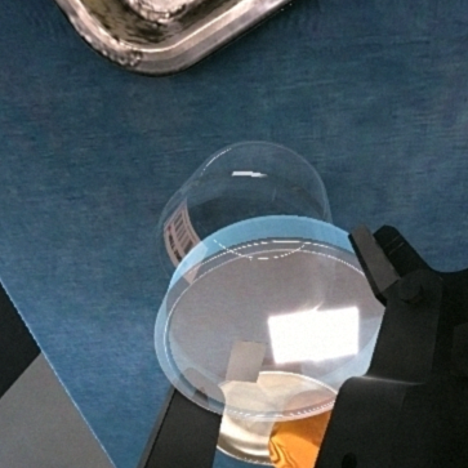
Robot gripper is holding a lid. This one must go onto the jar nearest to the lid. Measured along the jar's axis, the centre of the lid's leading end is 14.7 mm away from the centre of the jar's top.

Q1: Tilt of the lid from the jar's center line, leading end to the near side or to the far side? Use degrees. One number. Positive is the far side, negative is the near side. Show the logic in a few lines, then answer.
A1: Leading end at (279, 312)
10 mm back along its center line: (280, 333)
If it were straight, that would be at (277, 334)
The difference has a component of 1.1 px to the near side
At about 2.03 px/mm, that's 1.1 / 2.03 = 0.5 mm
Its back end leans asin(0.5 / 10) = 3° that way, so its leading end points to the far side
=> +3
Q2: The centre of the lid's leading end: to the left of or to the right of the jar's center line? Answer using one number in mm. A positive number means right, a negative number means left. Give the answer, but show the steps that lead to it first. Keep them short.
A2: Leading end at (279, 312), jar at (241, 274)
Gap along the axis ≈ 14.7 mm
Pushed straight on, it lands at (281, 286)
Its miss has a component of 41.4 px right
Scale that way ≈ 2.35 px/mm
Offset = 41.4 / 2.35 = 17.6 mm
=> +17.6
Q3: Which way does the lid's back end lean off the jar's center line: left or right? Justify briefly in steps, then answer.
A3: Leading end at (279, 312)
10 mm back along its center line: (280, 333)
If it were straight, that would be at (277, 334)
The difference has a component of 2.7 px right
At about 2.81 px/mm, that's 2.7 / 2.81 = 1.0 mm
Its back end leans asin(1.0 / 10) = 6° that way, so its leading end points left
=> Right
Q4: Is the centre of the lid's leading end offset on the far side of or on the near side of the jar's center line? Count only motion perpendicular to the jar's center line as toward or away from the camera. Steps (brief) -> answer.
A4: Leading end at (279, 312), jar at (241, 274)
Gap along the axis ≈ 14.7 mm
Pushed straight on, it lands at (281, 286)
Its miss has a component of 5.1 px to the far side
Scale that way ≈ 1.85 px/mm
Offset = 5.1 / 1.85 = 2.8 mm
=> Far side
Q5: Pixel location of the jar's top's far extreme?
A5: (233, 337)
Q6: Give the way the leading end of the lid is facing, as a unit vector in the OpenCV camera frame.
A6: [-0.08, -0.39, 0.92]
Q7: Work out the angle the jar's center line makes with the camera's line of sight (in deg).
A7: 41 degrees
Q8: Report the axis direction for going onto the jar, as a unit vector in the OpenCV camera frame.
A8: [0.02, -0.42, 0.91]
